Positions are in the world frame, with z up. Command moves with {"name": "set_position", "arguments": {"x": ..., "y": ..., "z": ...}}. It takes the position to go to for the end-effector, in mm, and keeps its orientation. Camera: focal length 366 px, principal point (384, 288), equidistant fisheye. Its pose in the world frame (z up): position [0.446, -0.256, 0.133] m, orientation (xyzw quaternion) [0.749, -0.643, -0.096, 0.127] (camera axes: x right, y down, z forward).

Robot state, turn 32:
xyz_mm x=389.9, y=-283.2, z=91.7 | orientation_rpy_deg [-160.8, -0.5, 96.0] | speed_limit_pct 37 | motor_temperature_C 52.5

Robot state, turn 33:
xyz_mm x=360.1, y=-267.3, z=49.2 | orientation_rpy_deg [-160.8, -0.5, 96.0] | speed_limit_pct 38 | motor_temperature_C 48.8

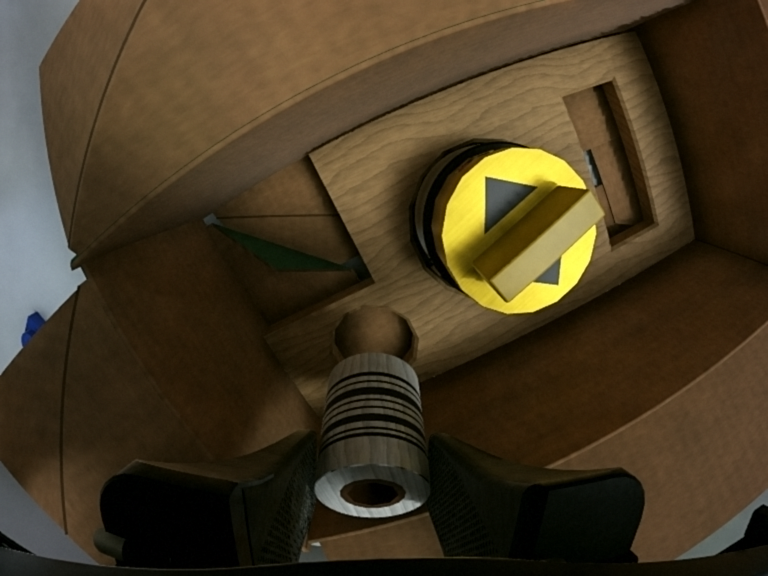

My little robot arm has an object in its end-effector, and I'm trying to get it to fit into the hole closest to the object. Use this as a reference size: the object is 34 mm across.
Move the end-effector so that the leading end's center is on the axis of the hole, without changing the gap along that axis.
{"name": "set_position", "arguments": {"x": 362.2, "y": -267.0, "z": 49.2}}

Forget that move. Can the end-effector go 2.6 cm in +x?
{"name": "set_position", "arguments": {"x": 386.1, "y": -267.3, "z": 49.2}}
